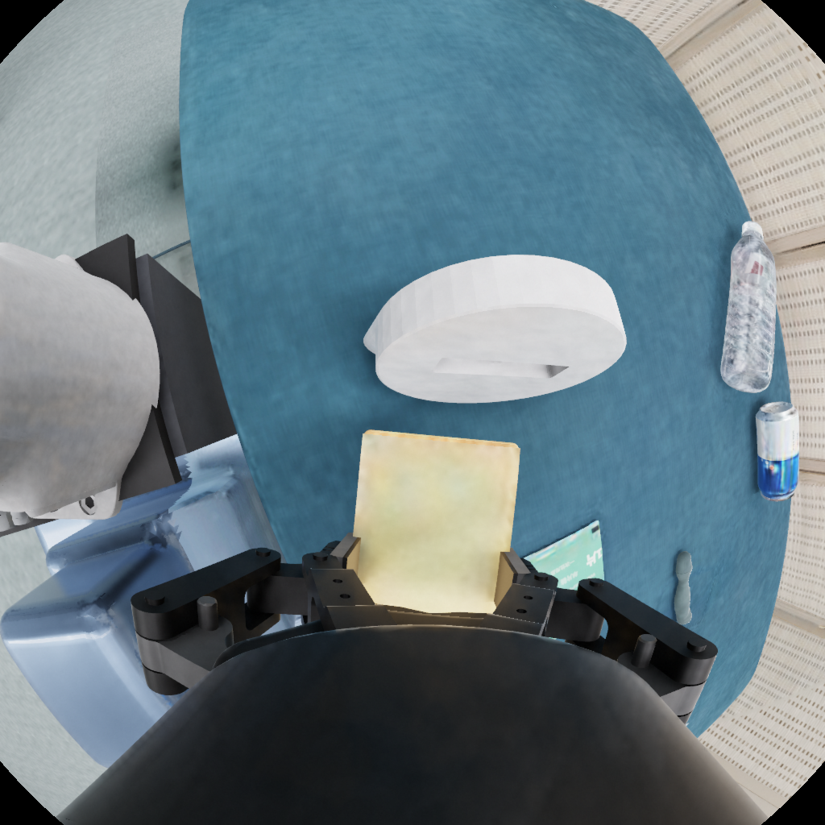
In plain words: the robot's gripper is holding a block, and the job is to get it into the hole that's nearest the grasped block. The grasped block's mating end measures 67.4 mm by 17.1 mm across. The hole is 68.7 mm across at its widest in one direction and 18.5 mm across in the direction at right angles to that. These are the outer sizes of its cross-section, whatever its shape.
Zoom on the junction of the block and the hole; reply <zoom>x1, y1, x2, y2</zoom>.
<zoom>190, 280, 610, 700</zoom>
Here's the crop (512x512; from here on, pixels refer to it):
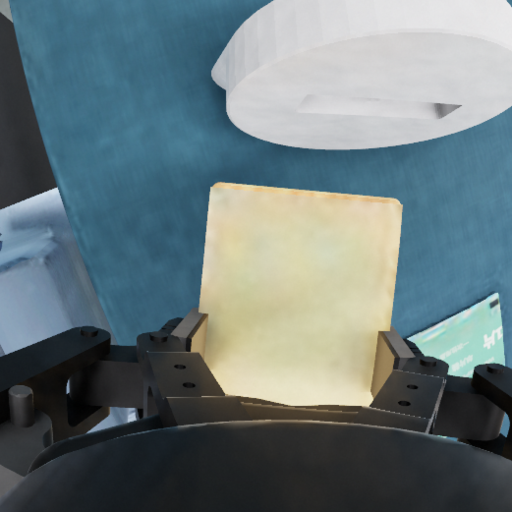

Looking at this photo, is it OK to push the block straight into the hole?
No. Tilt the block's tail end 10° to the right and 6° nearer to the camera, pivoting on its leading end. Roll it 16° clockwise, as seen from its tail end. Move the block 31.1 mm to the right and 11.8 mm further from the camera. Then guide it straight in.

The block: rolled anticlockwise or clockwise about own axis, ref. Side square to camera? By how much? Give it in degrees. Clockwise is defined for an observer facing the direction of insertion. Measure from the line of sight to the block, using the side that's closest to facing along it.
1° clockwise
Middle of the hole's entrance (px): [381, 108]
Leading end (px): [307, 189]
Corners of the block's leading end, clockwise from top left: [213, 178], [401, 196], [392, 198], [221, 182]
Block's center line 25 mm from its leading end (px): [300, 258]
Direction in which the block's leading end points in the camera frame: [0.10, -0.99, 0.12]
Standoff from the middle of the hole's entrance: 32.6 mm
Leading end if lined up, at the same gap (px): [390, 187]
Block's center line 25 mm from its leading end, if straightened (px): [311, 258]
